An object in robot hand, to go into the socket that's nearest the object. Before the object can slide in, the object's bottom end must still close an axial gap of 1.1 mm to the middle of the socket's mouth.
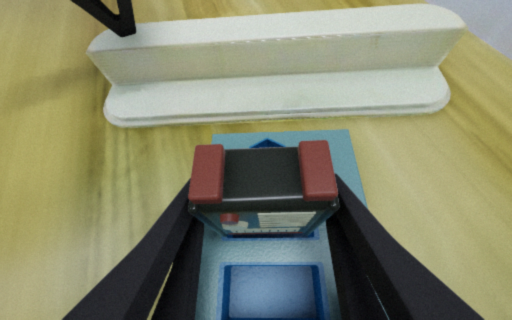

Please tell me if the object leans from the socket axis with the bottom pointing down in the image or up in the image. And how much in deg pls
up, 0.7°

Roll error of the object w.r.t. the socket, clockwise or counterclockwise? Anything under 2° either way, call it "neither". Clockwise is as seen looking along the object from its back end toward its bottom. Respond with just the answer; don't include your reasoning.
neither

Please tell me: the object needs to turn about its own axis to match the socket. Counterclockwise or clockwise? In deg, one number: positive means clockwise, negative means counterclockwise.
+0.6

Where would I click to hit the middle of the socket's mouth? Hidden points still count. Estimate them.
(269, 214)

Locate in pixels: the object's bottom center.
(264, 213)

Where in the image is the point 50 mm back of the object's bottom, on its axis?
(262, 183)

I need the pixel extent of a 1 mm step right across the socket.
1.7

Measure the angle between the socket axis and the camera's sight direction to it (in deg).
13.6°

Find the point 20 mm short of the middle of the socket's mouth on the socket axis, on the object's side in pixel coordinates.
(268, 204)

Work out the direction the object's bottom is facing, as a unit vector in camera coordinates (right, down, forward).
[0.06, 0.46, 0.89]

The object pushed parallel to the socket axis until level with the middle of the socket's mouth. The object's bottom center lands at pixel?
(264, 214)

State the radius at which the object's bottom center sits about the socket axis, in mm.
2.6 mm
